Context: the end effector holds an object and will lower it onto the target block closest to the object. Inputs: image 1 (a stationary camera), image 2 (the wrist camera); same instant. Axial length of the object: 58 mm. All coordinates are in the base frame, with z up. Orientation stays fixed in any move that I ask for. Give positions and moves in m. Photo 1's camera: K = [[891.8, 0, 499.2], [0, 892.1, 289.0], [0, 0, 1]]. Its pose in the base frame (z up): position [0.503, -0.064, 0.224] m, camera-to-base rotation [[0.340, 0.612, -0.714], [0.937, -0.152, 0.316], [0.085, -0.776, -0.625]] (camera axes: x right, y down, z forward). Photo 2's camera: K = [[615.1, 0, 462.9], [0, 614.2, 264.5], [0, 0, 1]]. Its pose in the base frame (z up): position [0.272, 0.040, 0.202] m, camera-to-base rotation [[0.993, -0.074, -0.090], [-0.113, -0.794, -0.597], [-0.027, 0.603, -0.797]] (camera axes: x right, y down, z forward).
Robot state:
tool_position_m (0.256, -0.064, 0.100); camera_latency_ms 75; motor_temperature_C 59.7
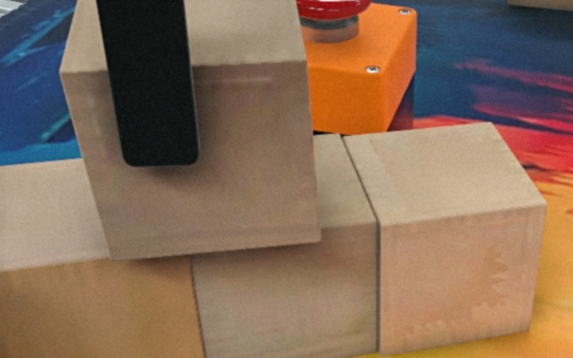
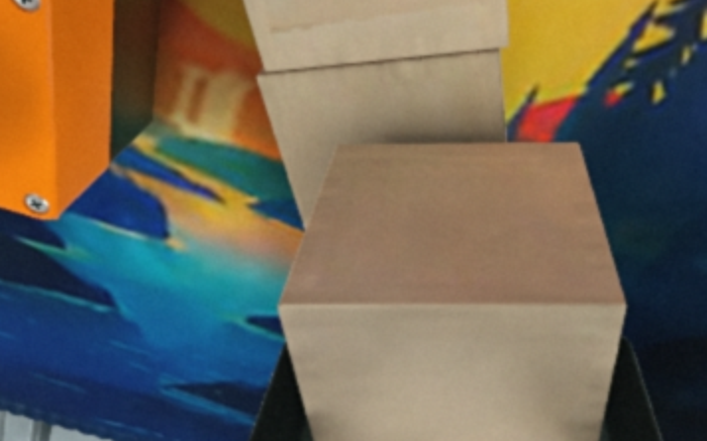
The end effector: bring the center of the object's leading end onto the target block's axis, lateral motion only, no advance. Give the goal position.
(0.241, -0.046, 0.100)
